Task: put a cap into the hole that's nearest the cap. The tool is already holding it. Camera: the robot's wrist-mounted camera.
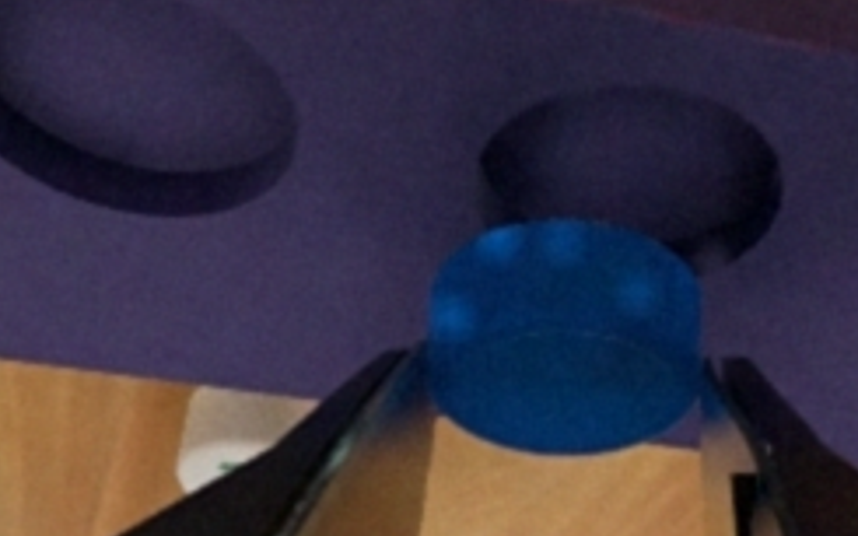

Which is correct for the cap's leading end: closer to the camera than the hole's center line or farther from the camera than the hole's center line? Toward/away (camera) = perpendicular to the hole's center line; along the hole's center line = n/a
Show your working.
Leading end at [566, 305], hole at [628, 196]
Gap along the axis ≈ 13.9 mm
Pushed straight in, it lands at [570, 210]
Its miss has a component of 14.8 px farther from the camera
Scale that way ≈ 5.53 px/mm
Offset = 14.8 / 5.53 = 2.7 mm
Final answer: farther
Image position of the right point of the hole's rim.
[782, 199]
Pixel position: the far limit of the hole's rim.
[623, 289]
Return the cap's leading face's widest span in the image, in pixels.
271 px
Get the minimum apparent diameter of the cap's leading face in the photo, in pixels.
157 px
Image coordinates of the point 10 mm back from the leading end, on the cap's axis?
[565, 380]
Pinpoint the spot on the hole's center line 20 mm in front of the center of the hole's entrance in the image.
[628, 337]
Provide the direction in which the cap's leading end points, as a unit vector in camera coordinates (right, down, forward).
[-0.02, -0.83, 0.56]
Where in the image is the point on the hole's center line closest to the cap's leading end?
[628, 291]
